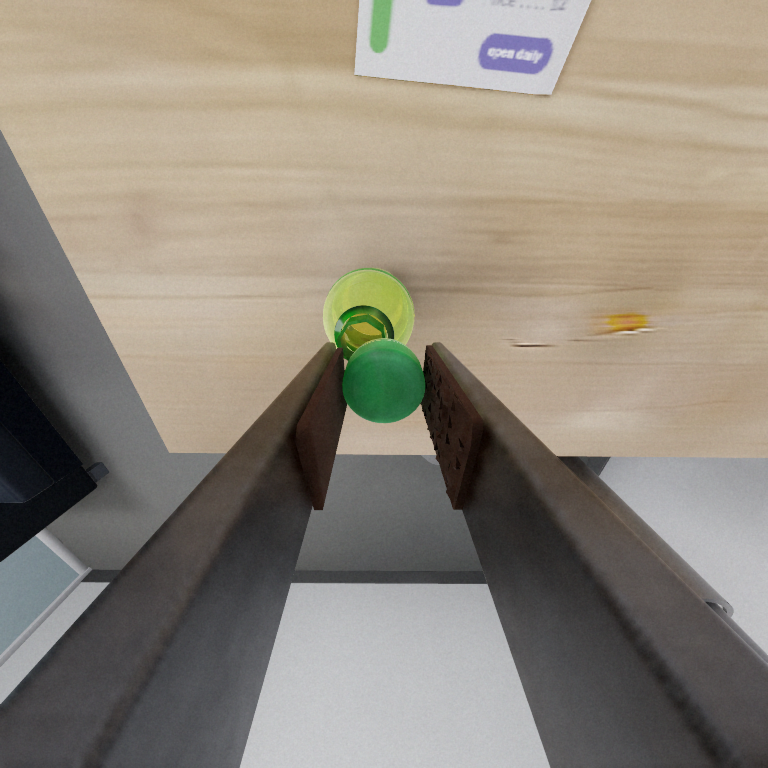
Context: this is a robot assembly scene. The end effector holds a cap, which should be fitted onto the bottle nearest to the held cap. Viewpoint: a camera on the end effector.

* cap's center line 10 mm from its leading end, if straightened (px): (383,384)
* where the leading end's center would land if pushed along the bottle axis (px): (383,353)
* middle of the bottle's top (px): (362,344)
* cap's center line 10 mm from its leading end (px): (383,384)
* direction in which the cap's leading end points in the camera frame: [-0.01, -0.44, 0.90]
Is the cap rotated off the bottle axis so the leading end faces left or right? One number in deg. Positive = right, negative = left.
0
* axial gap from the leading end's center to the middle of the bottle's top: 23.6 mm
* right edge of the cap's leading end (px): (418,377)
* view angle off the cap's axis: 23°
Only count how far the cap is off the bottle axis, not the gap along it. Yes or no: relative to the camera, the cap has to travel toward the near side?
Yes
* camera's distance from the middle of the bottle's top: 11.5 cm
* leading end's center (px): (383,373)
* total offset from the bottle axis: 11.4 mm
